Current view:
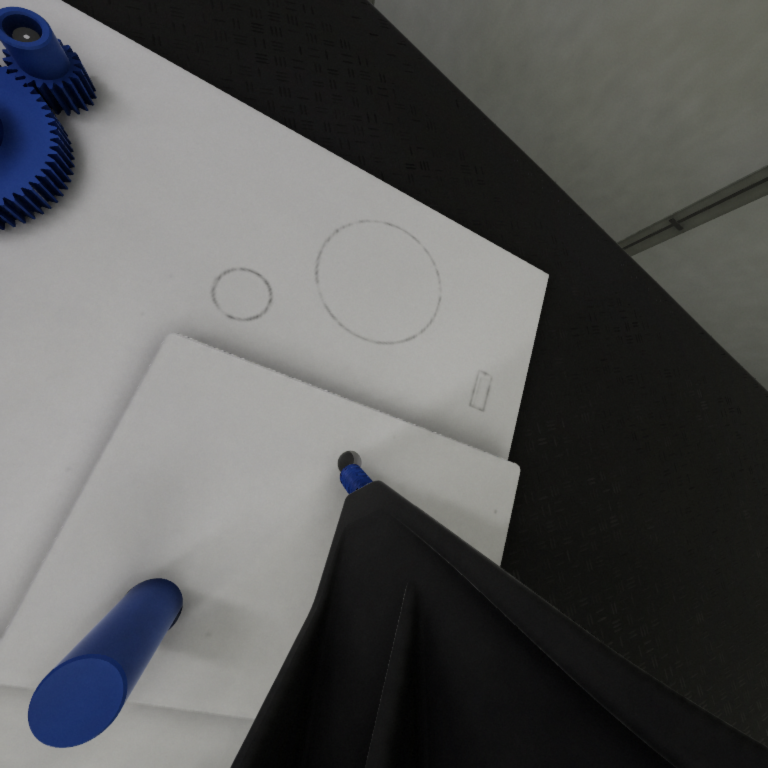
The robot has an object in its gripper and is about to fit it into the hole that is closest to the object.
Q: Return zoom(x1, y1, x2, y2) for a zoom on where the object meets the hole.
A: zoom(270, 430, 370, 530)
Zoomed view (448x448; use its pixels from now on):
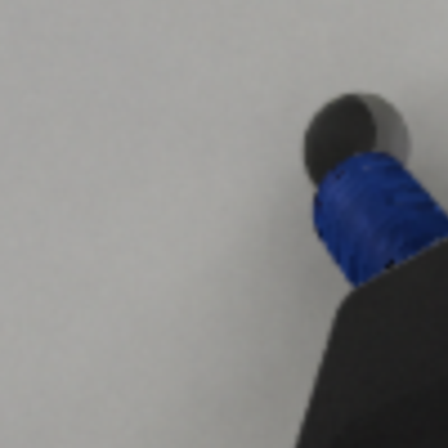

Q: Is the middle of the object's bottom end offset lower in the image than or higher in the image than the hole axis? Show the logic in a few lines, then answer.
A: Leading end at [361, 200], hole at [357, 147]
Gap along the axis ≈ 11.6 mm
Pushed straight in, it lands at [334, 185]
Its miss has a component of 36.6 px down in the image
Scale that way ≈ 12.24 px/mm
Offset = 36.6 / 12.24 = 3.0 mm
Answer: Lower

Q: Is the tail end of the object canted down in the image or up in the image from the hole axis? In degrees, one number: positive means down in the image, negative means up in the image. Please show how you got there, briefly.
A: Leading end at [361, 200]
10 mm back along its center line: [405, 258]
If it were straight, that would be at [390, 217]
The difference has a component of 42.6 px down in the image
At about 14.89 px/mm, that's 42.6 / 14.89 = 2.9 mm
Its tail end leans asin(2.9 / 10) = 17° that way, so its leading end points up in the image
Answer: +17

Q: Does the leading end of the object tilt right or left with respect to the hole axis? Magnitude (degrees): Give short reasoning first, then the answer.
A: Leading end at [361, 200]
10 mm back along its center line: [405, 258]
If it were straight, that would be at [390, 217]
The difference has a component of 17.5 px right
At about 14.07 px/mm, that's 17.5 / 14.07 = 1.2 mm
Its tail end leans asin(1.2 / 10) = 7° that way, so its leading end points left
Answer: 7° left

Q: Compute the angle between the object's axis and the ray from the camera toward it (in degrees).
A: 30

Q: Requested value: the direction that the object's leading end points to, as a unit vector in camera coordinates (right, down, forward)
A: [-0.40, -0.14, 0.91]

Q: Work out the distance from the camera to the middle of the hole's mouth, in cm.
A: 12.6 cm
